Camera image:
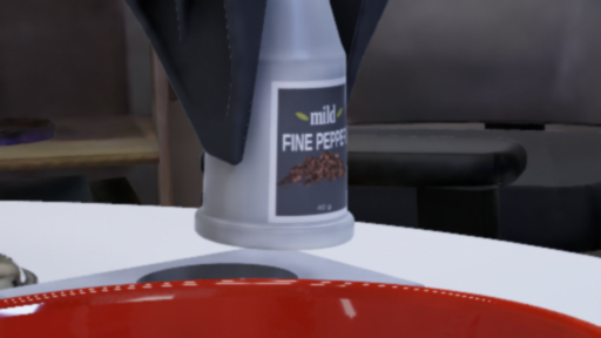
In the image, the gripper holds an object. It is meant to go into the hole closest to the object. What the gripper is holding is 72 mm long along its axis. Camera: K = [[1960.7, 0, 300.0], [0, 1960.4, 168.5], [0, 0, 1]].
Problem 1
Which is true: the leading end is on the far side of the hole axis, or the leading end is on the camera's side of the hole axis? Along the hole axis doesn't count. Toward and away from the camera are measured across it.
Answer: Camera's side
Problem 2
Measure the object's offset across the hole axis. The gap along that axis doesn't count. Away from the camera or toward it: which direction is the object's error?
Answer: Toward the camera.
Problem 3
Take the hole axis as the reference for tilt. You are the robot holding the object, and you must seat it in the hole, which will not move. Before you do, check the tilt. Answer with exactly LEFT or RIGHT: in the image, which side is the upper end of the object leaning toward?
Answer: RIGHT
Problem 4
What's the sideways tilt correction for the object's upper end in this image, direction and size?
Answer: Left, 4°
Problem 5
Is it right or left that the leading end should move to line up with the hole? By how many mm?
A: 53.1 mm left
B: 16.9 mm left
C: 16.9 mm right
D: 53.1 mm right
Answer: B
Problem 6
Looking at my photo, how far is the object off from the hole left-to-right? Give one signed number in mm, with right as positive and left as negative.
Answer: +16.9 mm
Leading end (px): (273, 234)
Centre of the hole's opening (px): (217, 280)
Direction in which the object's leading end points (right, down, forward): [-0.03, 0.99, 0.17]
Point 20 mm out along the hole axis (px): (214, 213)
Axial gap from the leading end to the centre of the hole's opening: 14.7 mm
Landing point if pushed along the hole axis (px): (275, 284)
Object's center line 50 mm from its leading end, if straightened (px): (267, 60)
